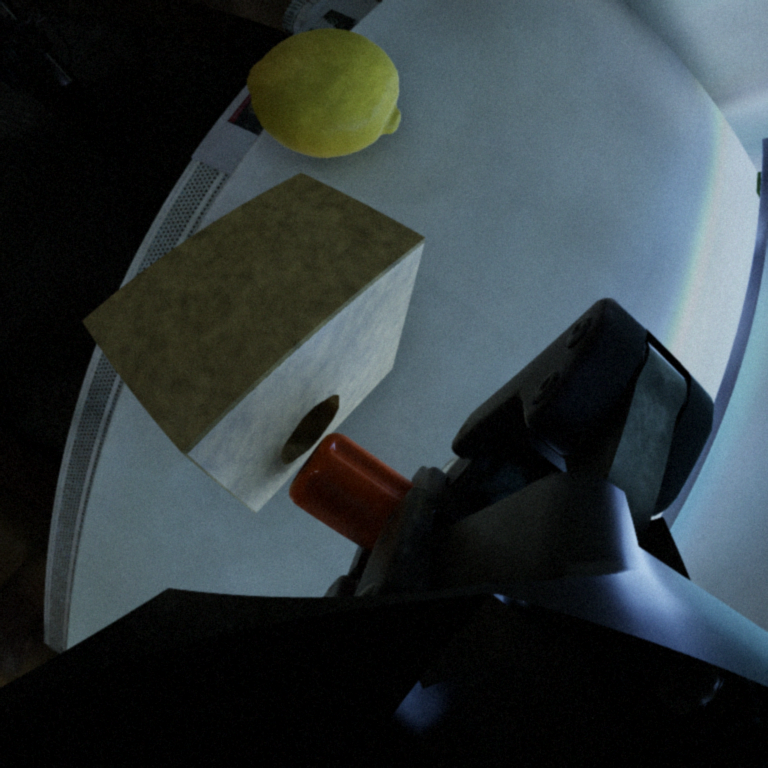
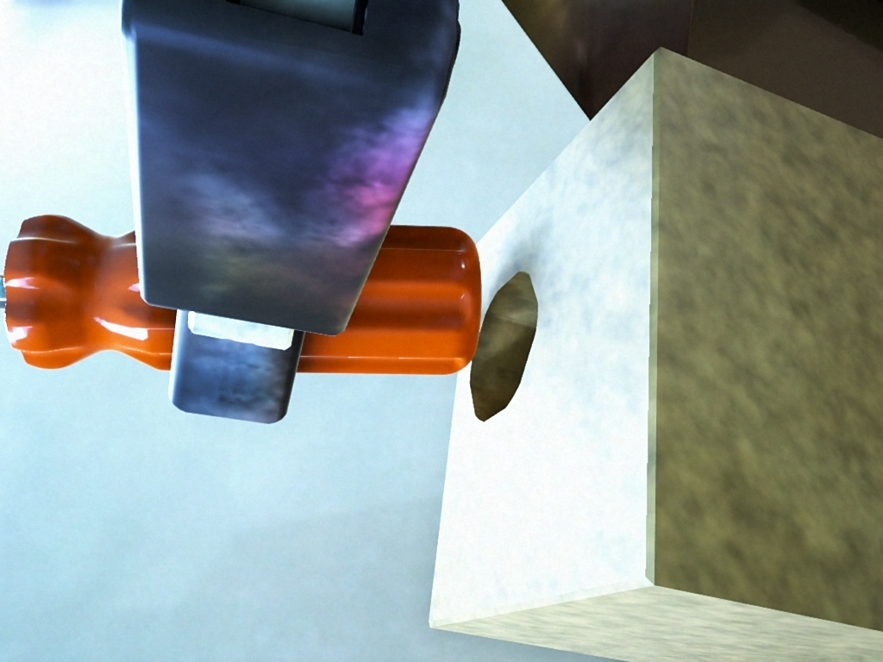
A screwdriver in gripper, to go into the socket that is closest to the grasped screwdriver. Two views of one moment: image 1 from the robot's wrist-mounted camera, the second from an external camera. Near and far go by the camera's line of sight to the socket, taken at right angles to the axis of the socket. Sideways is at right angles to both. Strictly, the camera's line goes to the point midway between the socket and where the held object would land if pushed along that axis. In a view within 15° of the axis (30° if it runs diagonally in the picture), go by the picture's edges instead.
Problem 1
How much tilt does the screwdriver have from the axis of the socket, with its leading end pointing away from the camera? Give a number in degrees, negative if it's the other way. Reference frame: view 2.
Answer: -10
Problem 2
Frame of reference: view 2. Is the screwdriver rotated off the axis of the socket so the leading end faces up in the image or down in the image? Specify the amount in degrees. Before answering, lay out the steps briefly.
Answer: Leading end at [474, 301]
50 mm back along its center line: [219, 295]
If it were straight, that would be at [226, 228]
The difference has a component of 67.1 px down in the image
At about 5.29 px/mm, that's 67.1 / 5.29 = 12.7 mm
Its tail end leans asin(12.7 / 50) = 15° that way, so its leading end points up in the image
Answer: up, 15 degrees
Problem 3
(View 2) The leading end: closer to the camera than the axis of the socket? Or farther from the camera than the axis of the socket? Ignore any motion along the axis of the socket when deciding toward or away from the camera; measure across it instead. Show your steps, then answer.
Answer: View 2: leading end at [474, 301], socket at [501, 346]
View 1: leading end at [307, 461], socket at [311, 430]
Let g be the gap along the axis, d the offset away from view 2's camera, and s the offset downward in view 2
s ≈ -7.0 mm
In view 2 it looks 7.6 mm out along the axis: 0.93 g + 0.36 d + 0.01 s = 7.6
In view 1 it looks 9.0 mm across the axis (down is positive): 0.66 d - 0.75 s = 9.0
Solving: g = 6.0 mm, d = 5.7 mm
Answer: farther
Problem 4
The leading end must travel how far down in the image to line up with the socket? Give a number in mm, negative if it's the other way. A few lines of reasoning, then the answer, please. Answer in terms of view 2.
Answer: Leading end at [474, 301], socket at [501, 346]
Gap along the axis ≈ 6.1 mm
Pushed straight in, it lands at [501, 309]
Its miss has a component of 35.2 px up in the image
Scale that way ≈ 5.02 px/mm
Offset = 35.2 / 5.02 = 7.0 mm
Answer: 7.0
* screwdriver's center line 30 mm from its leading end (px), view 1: [378, 510]
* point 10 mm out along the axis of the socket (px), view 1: [333, 448]
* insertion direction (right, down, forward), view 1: [-0.78, -0.59, 0.22]
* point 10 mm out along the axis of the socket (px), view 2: [454, 333]
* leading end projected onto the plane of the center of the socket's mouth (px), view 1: [294, 450]
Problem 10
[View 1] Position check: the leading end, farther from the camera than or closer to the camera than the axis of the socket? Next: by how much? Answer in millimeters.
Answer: closer, 0.1 mm
